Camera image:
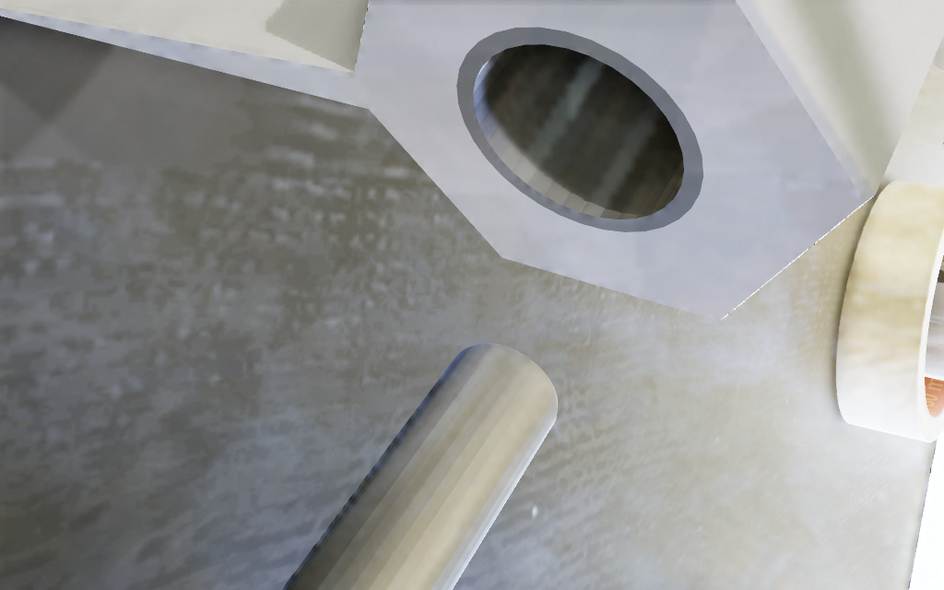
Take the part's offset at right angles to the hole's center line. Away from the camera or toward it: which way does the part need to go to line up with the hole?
toward

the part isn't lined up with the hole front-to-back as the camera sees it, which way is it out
back, away from the camera

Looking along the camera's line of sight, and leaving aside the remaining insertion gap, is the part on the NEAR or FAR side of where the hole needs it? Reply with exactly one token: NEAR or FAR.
FAR

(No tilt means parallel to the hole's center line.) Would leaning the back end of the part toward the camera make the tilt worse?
Yes
